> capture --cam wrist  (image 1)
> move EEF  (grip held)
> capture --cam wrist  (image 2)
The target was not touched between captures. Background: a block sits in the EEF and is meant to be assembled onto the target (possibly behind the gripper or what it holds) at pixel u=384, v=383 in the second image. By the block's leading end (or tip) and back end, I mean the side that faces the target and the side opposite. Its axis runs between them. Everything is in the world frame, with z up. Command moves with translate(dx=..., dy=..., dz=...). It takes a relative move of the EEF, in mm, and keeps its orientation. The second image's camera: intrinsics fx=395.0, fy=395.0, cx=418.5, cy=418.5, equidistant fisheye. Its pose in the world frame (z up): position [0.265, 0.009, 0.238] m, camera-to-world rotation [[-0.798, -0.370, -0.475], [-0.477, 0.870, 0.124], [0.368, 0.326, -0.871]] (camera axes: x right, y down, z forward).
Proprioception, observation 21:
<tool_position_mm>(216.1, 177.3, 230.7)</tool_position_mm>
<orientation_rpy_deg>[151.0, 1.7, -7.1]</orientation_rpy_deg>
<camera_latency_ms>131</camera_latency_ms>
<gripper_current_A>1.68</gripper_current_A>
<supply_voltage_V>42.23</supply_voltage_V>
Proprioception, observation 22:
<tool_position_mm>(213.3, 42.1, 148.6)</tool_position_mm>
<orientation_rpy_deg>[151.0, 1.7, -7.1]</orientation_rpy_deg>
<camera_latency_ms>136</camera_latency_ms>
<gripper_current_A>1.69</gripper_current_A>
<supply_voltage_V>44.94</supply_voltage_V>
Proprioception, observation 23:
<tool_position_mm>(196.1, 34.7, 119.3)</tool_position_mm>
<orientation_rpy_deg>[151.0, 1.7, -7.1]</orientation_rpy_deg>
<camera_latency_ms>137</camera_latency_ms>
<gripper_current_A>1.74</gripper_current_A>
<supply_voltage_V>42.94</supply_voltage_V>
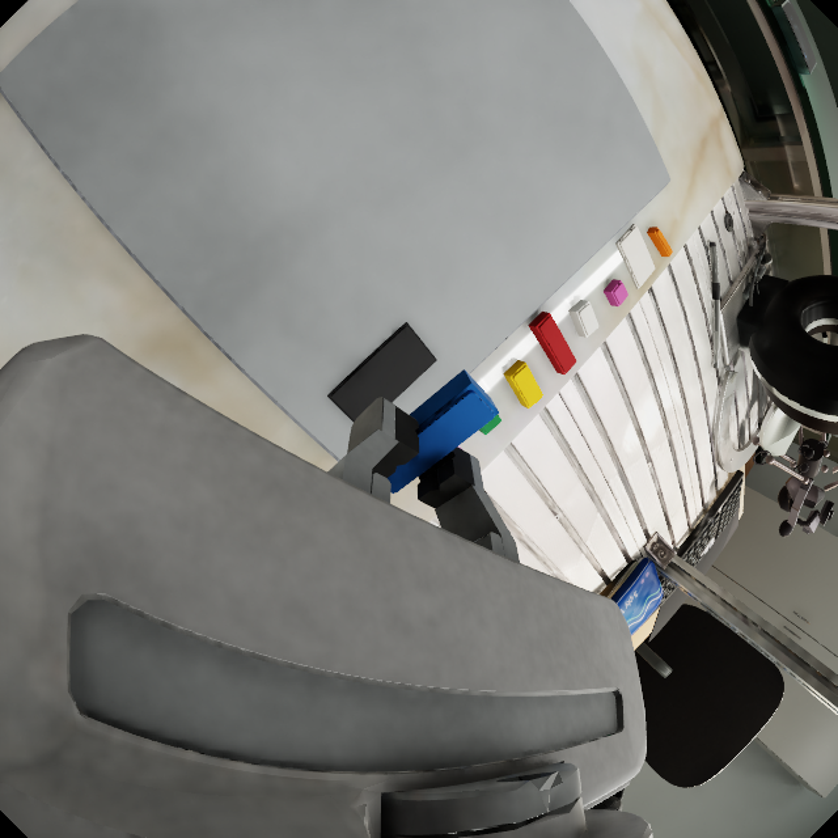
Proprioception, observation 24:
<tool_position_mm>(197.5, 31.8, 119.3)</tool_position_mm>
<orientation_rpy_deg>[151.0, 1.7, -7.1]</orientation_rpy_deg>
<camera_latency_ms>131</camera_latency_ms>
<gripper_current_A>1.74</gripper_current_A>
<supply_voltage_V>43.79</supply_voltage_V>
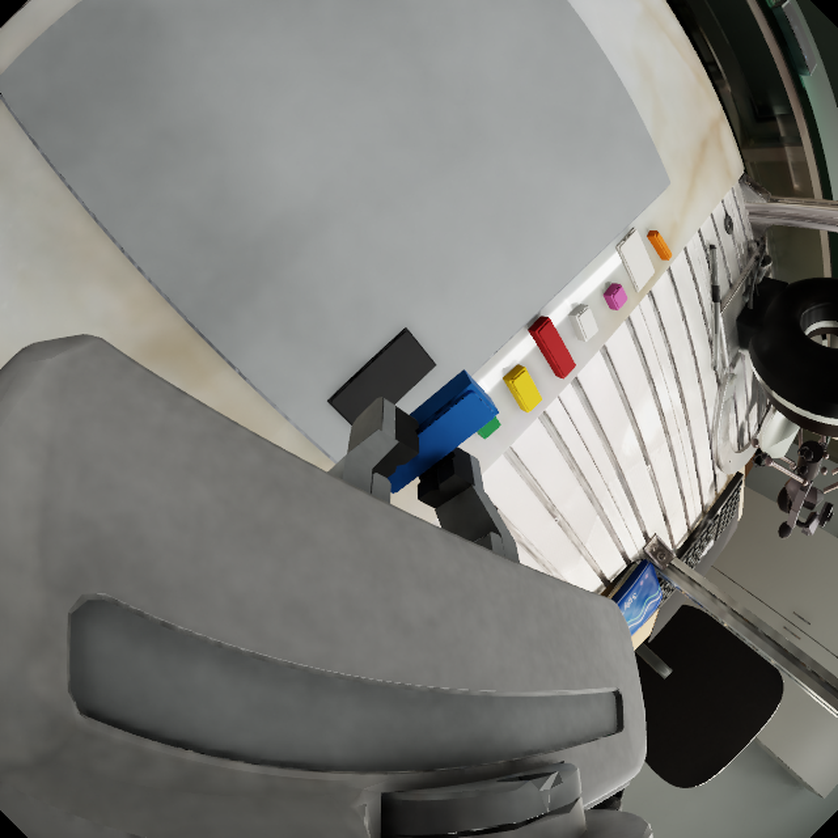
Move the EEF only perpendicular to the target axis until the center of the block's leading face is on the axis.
translate(dx=-18.7, dy=1.6, dz=0.0)
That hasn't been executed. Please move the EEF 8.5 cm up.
translate(dx=0.0, dy=0.0, dz=85.0)
